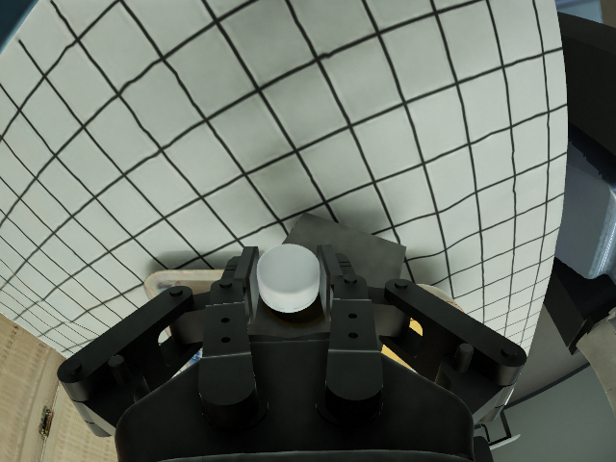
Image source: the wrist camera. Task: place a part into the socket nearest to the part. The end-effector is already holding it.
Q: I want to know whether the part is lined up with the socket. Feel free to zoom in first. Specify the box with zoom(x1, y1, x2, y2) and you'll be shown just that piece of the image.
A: zoom(230, 230, 350, 350)
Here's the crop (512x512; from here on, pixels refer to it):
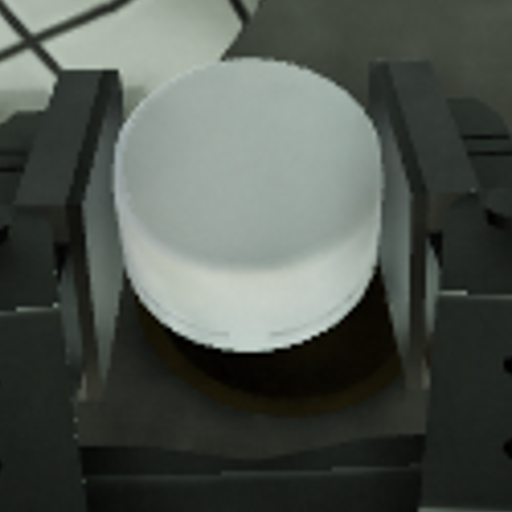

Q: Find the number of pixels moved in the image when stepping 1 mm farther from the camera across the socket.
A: 6.1

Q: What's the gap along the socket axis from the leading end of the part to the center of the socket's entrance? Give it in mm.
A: 13.0 mm

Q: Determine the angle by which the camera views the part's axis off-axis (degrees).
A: 33.3

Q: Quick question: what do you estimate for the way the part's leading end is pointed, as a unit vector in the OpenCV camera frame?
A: [-0.03, 0.69, 0.73]

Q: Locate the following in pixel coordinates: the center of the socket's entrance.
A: (282, 291)

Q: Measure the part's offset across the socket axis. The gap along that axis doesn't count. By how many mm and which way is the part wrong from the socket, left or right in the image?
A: 4.8 mm left

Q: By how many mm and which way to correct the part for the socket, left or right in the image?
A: 4.8 mm right

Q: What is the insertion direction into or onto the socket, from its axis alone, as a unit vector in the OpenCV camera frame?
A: [-0.12, 0.76, 0.64]

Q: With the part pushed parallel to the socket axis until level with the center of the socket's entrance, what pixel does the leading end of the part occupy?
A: (242, 303)

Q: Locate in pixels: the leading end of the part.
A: (250, 240)

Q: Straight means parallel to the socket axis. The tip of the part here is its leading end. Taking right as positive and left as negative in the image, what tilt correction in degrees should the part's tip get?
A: -4.8°

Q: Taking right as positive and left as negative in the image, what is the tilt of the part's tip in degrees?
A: 4.8°

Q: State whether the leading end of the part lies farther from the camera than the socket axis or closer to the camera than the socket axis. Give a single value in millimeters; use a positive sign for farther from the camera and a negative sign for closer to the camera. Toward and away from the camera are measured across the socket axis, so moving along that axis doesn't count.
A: -2.8

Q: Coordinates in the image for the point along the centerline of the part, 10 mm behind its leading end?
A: (248, 192)

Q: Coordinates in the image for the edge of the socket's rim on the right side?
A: (409, 308)

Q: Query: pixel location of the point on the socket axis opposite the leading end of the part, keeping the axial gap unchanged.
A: (292, 227)

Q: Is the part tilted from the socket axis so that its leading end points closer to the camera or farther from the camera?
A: farther

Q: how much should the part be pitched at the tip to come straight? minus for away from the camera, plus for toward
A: +6.5°
